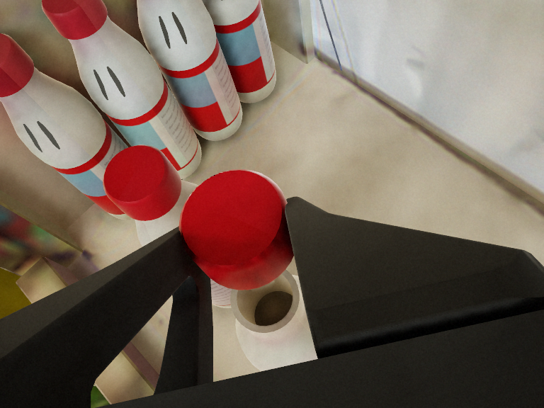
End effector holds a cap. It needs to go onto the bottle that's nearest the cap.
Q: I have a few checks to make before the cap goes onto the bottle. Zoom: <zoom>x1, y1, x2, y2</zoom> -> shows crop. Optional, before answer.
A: <zoom>110, 150, 350, 390</zoom>
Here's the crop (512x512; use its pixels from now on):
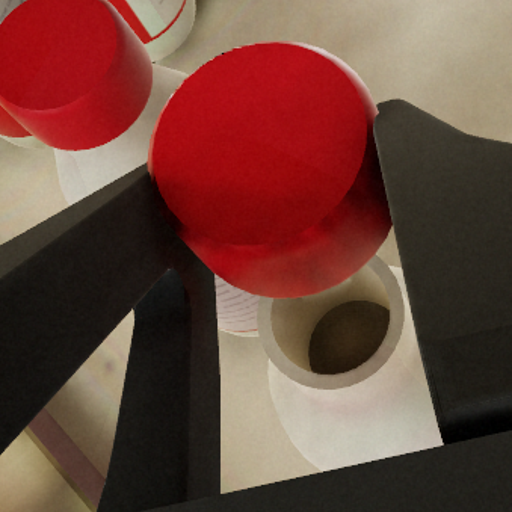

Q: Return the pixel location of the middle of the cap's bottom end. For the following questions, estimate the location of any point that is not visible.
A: (291, 190)

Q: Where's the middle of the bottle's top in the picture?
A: (330, 312)

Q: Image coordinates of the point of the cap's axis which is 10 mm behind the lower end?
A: (269, 156)

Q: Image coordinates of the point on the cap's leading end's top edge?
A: (294, 90)

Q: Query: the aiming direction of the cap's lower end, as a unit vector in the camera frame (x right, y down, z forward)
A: [0.19, 0.42, 0.89]

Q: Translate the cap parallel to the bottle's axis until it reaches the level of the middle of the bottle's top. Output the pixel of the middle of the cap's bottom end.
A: (337, 266)

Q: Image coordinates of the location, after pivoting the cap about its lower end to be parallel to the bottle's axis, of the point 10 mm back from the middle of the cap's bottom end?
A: (272, 159)

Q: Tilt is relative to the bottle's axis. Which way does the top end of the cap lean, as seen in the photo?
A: Left

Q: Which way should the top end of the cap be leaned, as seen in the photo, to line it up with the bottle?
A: Right

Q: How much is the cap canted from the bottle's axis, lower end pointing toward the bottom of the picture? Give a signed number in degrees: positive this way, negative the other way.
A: 2

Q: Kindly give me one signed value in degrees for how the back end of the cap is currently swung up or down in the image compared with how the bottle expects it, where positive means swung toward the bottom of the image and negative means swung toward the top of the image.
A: -2°

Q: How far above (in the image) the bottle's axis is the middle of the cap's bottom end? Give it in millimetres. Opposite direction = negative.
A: 6.7

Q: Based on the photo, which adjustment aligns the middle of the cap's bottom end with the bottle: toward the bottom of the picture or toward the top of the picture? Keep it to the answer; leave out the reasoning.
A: down
